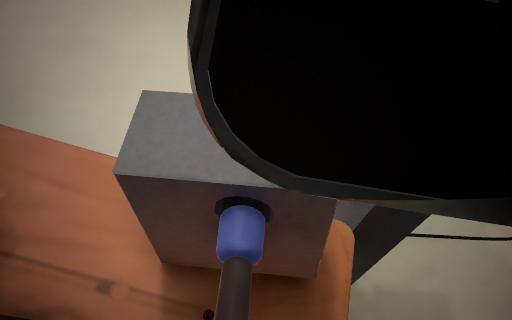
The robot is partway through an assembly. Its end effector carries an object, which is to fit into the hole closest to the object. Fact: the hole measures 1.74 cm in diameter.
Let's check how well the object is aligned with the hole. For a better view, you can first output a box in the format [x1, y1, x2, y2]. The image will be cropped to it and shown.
[130, 130, 320, 320]
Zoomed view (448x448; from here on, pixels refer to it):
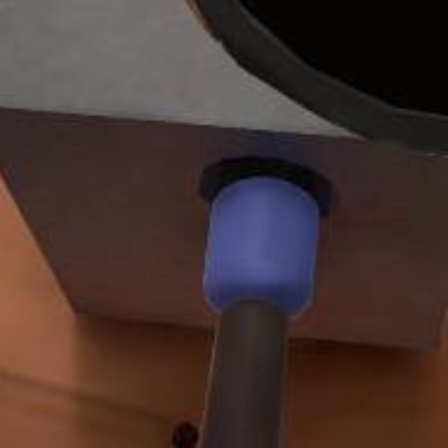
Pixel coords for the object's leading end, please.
(267, 197)
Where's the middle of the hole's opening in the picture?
(267, 193)
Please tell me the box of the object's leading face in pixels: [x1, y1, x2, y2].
[217, 169, 318, 223]
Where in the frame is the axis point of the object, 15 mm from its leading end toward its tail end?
(255, 310)
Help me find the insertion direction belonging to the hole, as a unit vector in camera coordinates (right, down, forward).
[0.11, -0.81, 0.57]
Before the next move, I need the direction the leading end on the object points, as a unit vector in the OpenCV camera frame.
[0.08, -0.77, 0.64]
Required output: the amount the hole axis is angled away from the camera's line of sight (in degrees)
62.2
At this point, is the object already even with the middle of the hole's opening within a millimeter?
yes
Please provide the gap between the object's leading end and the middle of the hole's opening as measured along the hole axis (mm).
0.3
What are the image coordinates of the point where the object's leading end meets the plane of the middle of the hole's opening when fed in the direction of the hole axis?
(268, 195)
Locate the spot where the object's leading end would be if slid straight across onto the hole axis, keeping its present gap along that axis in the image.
(267, 195)
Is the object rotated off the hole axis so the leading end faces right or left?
left
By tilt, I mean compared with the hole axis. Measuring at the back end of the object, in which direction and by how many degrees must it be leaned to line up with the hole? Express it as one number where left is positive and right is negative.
+1.6°
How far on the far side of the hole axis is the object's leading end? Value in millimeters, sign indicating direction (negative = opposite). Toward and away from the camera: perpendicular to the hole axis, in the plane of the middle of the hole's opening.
+0.5
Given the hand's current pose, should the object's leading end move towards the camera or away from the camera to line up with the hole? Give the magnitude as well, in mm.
0.5 mm towards
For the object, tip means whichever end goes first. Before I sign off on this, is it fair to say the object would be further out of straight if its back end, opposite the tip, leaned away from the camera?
No
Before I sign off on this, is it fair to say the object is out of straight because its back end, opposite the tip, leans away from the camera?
No
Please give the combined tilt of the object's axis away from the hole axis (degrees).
4.8
